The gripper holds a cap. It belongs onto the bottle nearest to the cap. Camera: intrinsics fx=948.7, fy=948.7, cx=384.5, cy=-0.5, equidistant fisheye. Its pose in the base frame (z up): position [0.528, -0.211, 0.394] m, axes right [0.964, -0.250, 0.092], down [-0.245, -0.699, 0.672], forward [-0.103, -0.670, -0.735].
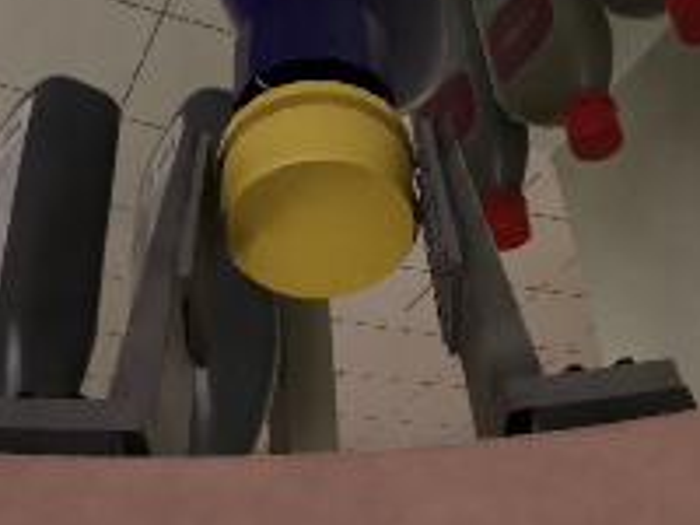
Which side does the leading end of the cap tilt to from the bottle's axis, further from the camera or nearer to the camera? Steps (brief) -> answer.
If it were straight, the cap would be seen about 52° from end-on
It's seen about 38° from end-on
Its back end leans 52 - 38 = 14° nearer to the camera, so its leading end points further from the camera
Final answer: further

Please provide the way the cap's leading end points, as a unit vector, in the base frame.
[-0.06, -0.24, -0.97]

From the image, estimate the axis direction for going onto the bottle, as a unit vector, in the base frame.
[0.00, 0.00, -1.00]

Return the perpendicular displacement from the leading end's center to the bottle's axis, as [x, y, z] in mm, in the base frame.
[0.3, 0.1, 0.0]

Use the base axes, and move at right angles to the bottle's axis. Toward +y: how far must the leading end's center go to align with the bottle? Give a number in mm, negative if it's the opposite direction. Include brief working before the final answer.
Move to the right ≈ 0.2 mm, along [0.96, -0.27, 0.00]
Move further from the camera ≈ -0.2 mm, along [-0.27, -0.96, 0.00]
y: 0.2 × -0.27 + -0.2 × -0.96 = 0.1 mm
Final answer: 0.1

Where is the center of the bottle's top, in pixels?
[314, 113]

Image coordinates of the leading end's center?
[316, 162]

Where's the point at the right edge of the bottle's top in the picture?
[395, 109]

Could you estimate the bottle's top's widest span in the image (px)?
161 px

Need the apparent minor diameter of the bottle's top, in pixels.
105 px

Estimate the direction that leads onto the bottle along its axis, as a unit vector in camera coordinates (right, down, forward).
[-0.09, -0.67, 0.74]

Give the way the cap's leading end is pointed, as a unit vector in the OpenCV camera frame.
[-0.09, -0.47, 0.88]

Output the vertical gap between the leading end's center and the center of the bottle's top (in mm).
15.0 mm

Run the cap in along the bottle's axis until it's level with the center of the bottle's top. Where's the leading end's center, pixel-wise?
[313, 114]

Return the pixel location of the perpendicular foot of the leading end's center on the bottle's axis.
[317, 162]

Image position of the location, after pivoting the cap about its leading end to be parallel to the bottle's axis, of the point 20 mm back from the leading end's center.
[320, 234]
